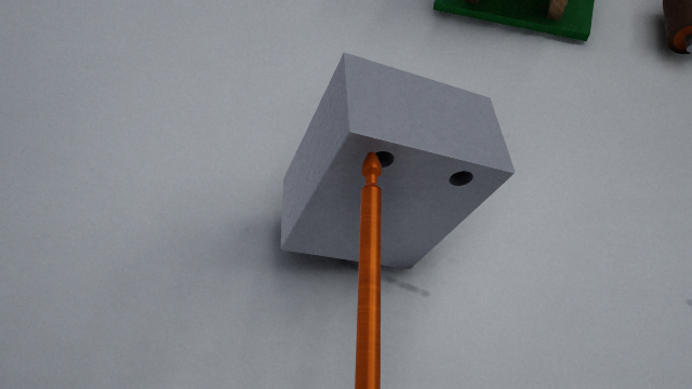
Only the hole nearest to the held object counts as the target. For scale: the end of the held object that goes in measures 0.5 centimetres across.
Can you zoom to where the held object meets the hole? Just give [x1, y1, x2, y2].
[290, 110, 460, 280]
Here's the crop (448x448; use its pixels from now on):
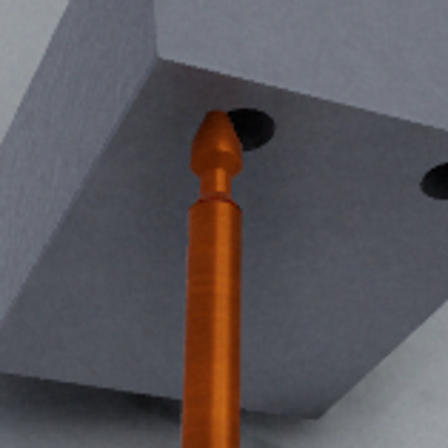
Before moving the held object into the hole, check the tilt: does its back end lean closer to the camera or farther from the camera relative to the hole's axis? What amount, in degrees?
3 degrees farther
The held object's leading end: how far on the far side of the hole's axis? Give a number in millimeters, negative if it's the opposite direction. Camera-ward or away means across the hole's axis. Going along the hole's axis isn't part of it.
-4
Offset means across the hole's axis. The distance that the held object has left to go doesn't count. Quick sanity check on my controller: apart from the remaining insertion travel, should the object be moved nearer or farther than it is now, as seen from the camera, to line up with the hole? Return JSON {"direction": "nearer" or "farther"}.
{"direction": "farther"}
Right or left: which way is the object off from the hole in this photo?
It's off to the left.
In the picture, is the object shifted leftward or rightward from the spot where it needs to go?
It's shifted leftward.
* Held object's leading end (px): (216, 114)
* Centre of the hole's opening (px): (241, 130)
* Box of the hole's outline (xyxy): [208, 108, 275, 152]
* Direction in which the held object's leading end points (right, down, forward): [0.04, -0.85, 0.53]
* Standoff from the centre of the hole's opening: 1 mm
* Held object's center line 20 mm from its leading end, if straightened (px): (234, 284)
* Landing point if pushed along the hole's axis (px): (215, 104)
